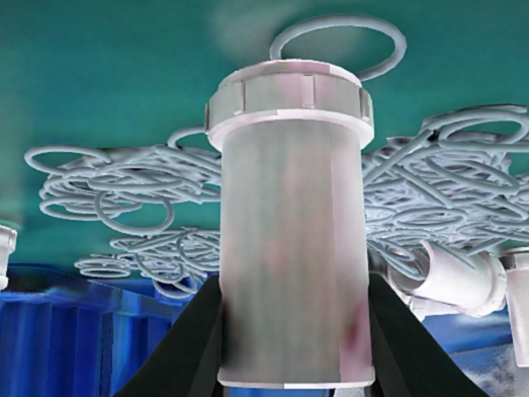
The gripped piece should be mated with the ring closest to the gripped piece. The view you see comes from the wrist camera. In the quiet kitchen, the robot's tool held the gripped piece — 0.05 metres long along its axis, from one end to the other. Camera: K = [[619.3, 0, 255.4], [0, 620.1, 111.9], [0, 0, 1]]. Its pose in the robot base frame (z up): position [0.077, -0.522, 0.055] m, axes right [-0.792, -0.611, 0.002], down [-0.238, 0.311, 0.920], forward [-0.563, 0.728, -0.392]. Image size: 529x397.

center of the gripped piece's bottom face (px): (289, 88)
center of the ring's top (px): (337, 56)
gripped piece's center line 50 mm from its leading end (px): (295, 381)
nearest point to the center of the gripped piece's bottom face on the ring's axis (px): (338, 72)
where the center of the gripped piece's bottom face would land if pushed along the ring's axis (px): (288, 72)

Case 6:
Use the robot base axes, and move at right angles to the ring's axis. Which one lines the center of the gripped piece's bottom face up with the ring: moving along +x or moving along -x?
-x

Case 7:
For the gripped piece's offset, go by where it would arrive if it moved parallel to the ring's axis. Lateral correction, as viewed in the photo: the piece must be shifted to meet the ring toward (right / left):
Right

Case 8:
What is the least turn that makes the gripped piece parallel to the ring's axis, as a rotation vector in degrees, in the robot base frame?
[2, 1, 0]

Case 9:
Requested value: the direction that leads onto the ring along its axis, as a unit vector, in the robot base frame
[0.00, 0.00, -1.00]

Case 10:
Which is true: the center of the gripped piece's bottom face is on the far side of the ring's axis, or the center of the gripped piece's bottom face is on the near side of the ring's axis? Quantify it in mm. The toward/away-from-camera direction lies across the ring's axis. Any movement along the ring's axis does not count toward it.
far side, 5.5 mm

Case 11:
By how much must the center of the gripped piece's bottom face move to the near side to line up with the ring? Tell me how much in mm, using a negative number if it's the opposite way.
5.5

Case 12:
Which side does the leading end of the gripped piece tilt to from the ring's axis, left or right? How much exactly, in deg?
right, 0.3°

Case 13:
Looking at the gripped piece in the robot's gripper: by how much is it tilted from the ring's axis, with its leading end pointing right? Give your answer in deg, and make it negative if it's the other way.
0.3

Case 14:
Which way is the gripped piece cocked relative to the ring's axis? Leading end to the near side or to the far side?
near side
